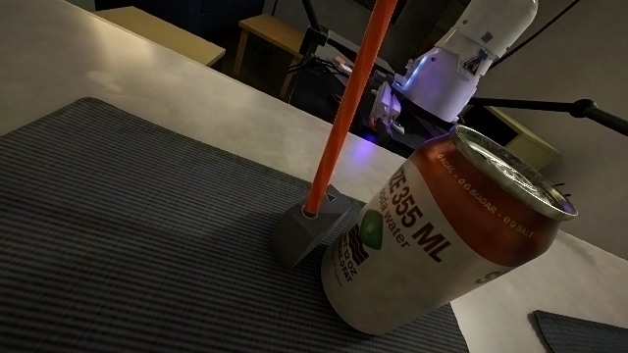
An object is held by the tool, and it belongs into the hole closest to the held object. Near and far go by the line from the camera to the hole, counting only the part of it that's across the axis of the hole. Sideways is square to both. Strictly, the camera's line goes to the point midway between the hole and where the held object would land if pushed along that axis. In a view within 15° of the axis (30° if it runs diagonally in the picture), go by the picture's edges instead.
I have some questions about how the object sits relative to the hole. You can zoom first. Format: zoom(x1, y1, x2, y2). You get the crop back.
zoom(250, 130, 350, 230)
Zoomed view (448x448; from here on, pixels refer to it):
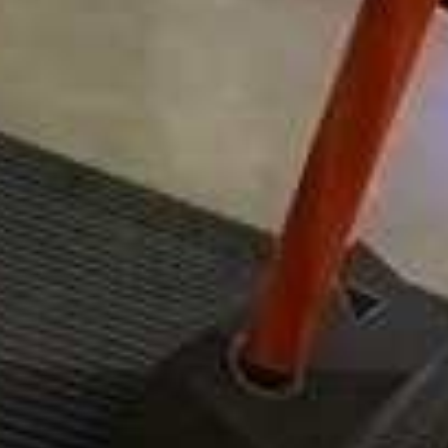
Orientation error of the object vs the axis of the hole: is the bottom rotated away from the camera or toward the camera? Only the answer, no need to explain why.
Toward
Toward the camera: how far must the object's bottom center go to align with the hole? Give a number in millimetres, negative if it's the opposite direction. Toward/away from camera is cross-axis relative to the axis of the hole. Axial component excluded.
-0.1
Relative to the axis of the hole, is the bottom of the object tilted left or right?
Right
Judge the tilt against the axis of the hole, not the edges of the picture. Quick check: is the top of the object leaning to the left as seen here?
Yes.
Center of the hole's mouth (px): (266, 363)
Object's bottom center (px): (271, 354)
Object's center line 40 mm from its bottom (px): (368, 87)
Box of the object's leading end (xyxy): [241, 336, 301, 373]
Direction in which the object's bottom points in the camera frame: [-0.30, 0.87, 0.38]
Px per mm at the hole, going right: 7.2
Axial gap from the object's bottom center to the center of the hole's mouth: 2.0 mm
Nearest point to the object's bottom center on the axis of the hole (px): (272, 354)
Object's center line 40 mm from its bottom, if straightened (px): (414, 142)
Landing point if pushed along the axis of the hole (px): (265, 363)
